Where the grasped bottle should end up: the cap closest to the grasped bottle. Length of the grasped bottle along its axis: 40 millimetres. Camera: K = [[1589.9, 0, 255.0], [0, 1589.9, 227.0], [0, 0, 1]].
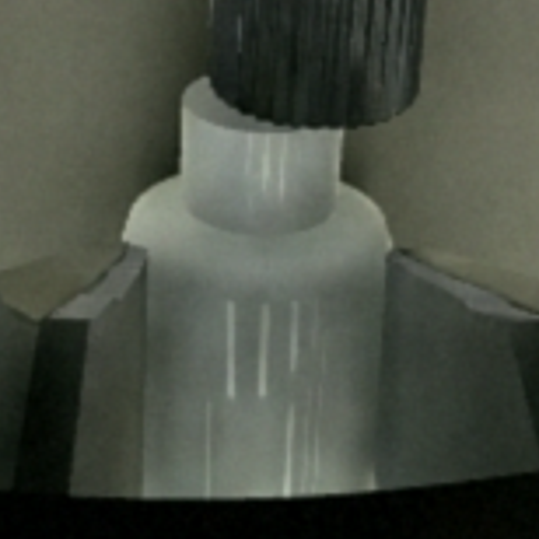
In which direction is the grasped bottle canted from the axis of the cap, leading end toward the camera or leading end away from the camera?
away
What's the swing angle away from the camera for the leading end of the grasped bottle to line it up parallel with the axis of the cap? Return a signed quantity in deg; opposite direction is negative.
-2
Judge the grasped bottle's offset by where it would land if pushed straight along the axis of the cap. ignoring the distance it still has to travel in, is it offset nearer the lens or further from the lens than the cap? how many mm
nearer the lens, 1.9 mm
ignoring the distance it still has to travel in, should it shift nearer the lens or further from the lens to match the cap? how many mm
further from the lens, 1.9 mm
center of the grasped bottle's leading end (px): (263, 99)
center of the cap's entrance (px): (313, 88)
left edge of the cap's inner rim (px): (226, 83)
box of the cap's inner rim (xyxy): [227, 53, 399, 126]
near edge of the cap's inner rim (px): (312, 126)
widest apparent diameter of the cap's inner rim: 172 px
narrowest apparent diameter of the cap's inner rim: 72 px
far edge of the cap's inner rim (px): (314, 53)
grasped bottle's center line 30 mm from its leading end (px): (248, 433)
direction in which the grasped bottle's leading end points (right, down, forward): [0.04, -0.88, -0.47]
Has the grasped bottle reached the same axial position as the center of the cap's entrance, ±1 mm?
yes
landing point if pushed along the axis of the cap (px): (263, 96)
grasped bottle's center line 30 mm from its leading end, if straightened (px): (248, 426)
